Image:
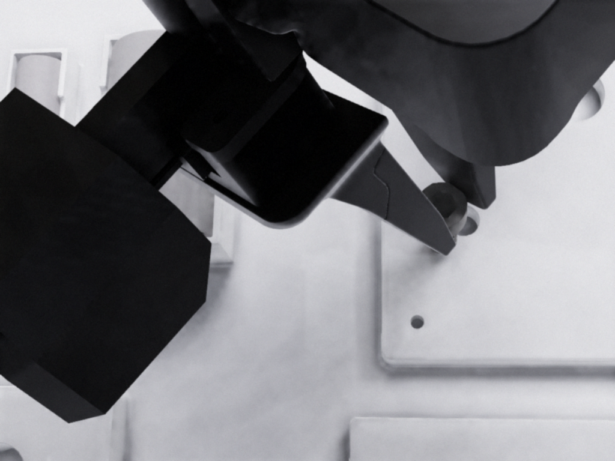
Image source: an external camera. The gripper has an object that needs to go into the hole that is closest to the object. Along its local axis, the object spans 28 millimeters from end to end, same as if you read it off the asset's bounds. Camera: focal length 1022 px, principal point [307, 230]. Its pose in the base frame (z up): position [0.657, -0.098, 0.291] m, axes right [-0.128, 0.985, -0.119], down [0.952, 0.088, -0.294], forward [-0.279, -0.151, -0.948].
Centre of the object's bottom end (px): [442, 240]
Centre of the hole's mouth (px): [463, 220]
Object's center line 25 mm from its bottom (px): [441, 209]
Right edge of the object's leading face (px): [457, 241]
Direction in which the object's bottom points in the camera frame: [0.13, 0.33, 0.94]
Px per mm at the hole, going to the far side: 3.4
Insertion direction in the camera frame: [0.12, 0.29, 0.95]
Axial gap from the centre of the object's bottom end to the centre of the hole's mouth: 2 mm
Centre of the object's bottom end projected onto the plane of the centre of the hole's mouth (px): [442, 242]
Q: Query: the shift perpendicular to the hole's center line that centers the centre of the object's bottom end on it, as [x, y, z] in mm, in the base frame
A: [-7.1, 5.3, 0.0]
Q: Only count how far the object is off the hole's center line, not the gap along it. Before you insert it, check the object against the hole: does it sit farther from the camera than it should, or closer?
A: Closer
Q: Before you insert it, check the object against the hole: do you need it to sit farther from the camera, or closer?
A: Farther
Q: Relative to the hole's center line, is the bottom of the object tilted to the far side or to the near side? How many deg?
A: Near side, 2°
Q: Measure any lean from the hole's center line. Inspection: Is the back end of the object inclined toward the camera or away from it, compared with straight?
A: The back end is inclined 2° away from the camera.
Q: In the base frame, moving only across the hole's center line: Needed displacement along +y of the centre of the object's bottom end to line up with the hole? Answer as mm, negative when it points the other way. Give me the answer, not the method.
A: 5
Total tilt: 2°
